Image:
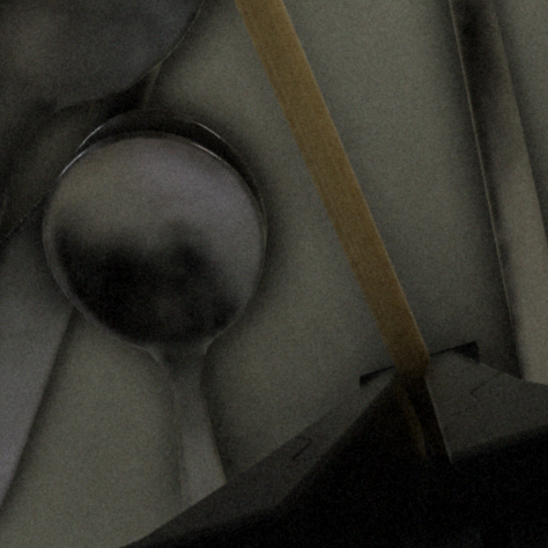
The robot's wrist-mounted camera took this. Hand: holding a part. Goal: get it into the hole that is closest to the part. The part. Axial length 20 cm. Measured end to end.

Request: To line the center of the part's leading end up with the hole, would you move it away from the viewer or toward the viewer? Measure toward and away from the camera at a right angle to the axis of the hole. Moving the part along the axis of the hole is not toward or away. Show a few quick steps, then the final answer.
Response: Leading end at (447, 444), hole at (450, 451)
Gap along the axis ≈ 0.6 mm
Pushed straight in, it lands at (448, 446)
Its miss has a component of 5.4 px away from the viewer
Scale that way ≈ 3.13 px/mm
Offset = 5.4 / 3.13 = 1.7 mm
Final answer: Toward
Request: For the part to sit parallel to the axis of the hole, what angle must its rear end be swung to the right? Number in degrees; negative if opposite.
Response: 2
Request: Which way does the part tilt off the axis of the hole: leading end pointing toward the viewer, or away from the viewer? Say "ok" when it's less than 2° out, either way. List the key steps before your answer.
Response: Leading end at (447, 444)
50 mm back along its center line: (347, 207)
If it were straight, that would be at (351, 191)
The difference has a component of 12.2 px toward the viewer
At about 2.33 px/mm, that's 12.2 / 2.33 = 5.2 mm
Its rear end leans asin(5.2 / 50) = 6° that way, so its leading end points away from the viewer
Final answer: Away
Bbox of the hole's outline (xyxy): [428, 432, 474, 470]
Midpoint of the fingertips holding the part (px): (427, 377)
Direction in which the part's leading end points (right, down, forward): [0.32, 0.73, 0.60]
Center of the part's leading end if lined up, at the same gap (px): (449, 449)
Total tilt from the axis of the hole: 6°
